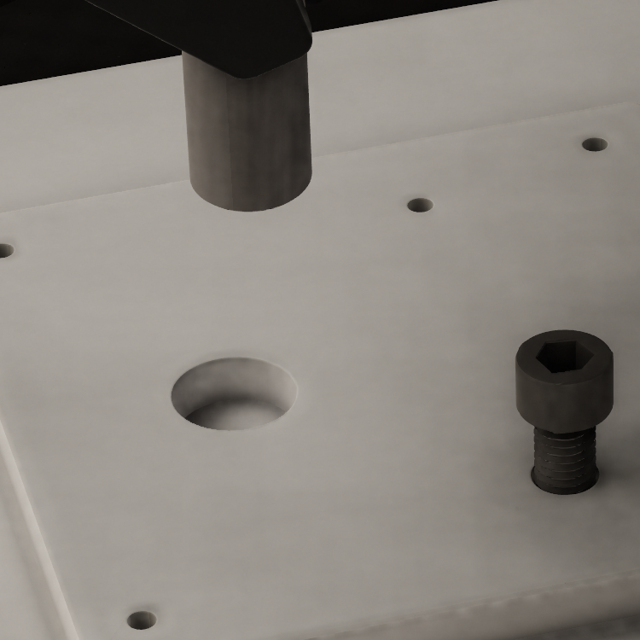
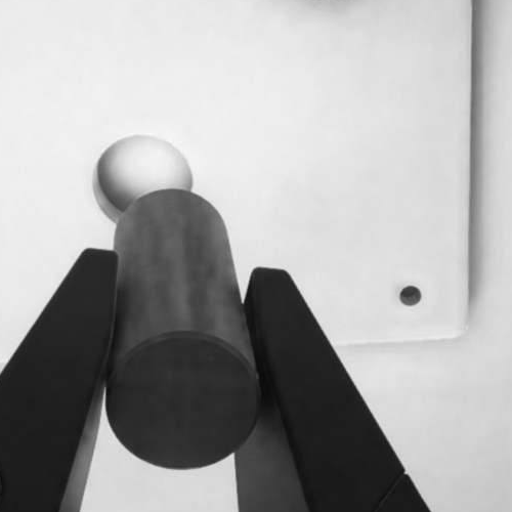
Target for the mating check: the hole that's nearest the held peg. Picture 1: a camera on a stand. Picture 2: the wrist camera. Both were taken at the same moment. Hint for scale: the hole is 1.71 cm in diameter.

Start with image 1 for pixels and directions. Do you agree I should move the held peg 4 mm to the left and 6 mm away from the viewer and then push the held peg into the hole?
No. Tilt the held peg's back end 5 degrees away from the viewer, pivoting on its leading end. Then make that move, and push it straight in.
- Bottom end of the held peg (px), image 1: (251, 177)
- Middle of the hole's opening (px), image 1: (234, 392)
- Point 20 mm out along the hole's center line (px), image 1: (226, 272)
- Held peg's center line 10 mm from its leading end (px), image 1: (247, 115)
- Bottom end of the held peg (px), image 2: (170, 242)
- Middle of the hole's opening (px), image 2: (142, 183)
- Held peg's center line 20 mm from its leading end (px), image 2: (175, 296)
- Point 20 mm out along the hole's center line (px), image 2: (133, 220)
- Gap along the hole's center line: 39 mm
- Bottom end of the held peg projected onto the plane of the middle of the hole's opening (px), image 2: (183, 167)
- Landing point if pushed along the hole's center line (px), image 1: (264, 418)
